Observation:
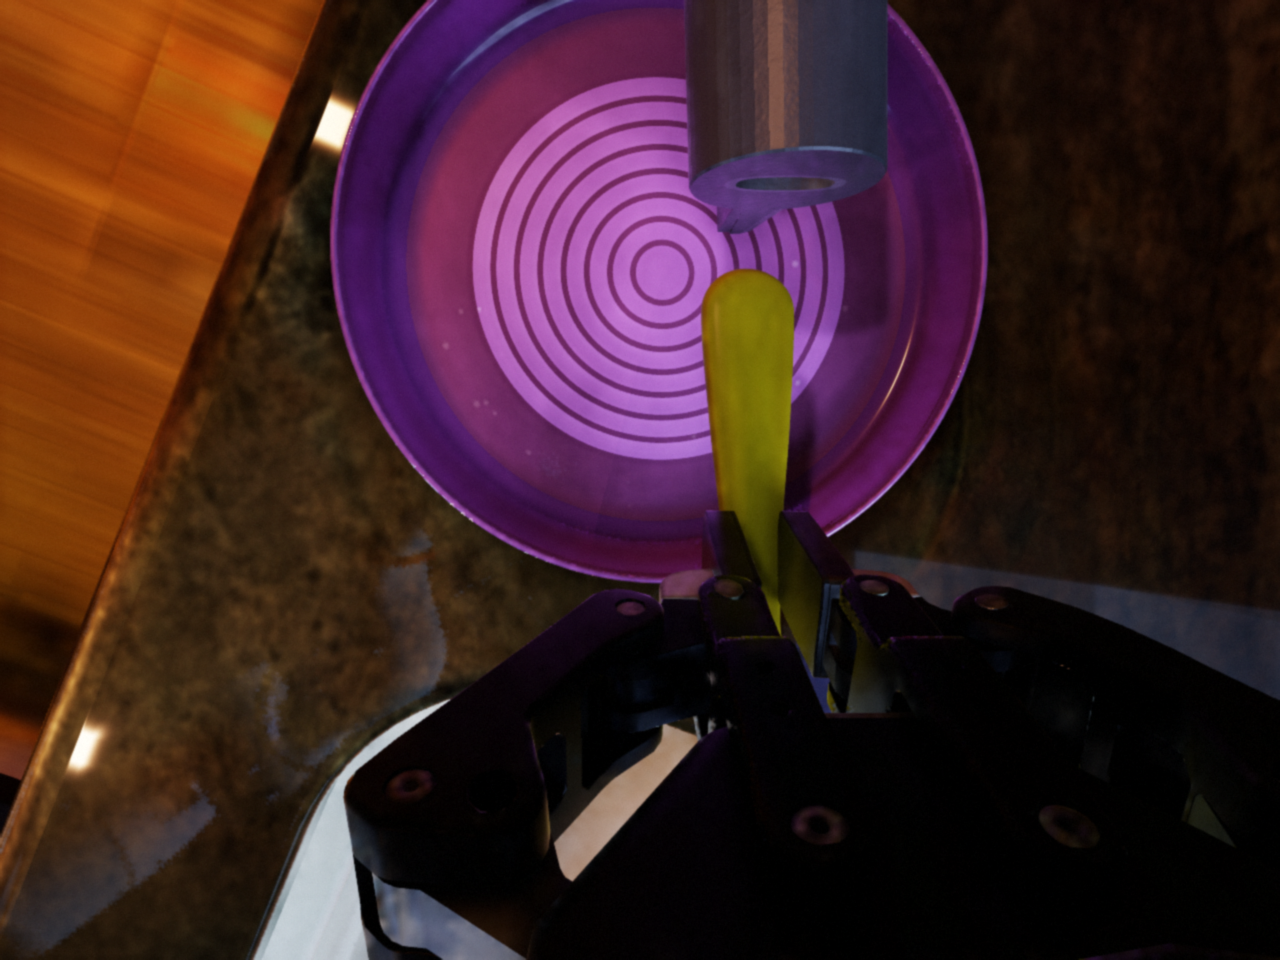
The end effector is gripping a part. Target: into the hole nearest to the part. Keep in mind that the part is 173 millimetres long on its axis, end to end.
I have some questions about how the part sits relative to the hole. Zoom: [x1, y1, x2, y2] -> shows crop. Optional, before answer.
[510, 30, 1080, 600]
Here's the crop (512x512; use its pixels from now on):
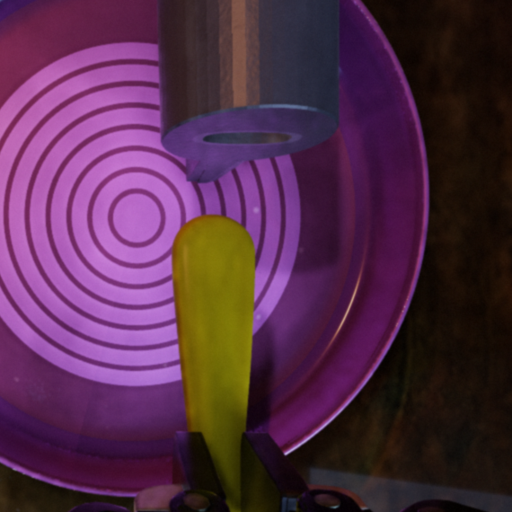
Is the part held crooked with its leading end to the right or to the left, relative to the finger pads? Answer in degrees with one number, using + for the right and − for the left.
0
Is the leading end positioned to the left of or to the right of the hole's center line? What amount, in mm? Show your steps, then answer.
Leading end at [212, 214], hole at [247, 138]
Gap along the axis ≈ 19.5 mm
Pushed straight in, it lands at [211, 141]
Its miss has a component of 36.3 px to the left
Scale that way ≈ 3.79 px/mm
Offset = 36.3 / 3.79 = 9.6 mm
Final answer: 9.6 mm left
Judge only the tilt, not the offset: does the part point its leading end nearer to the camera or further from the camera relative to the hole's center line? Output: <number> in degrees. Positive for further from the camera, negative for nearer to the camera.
7
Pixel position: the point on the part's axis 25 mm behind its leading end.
[213, 306]
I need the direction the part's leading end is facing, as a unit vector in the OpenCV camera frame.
[-0.01, -1.00, 0.02]
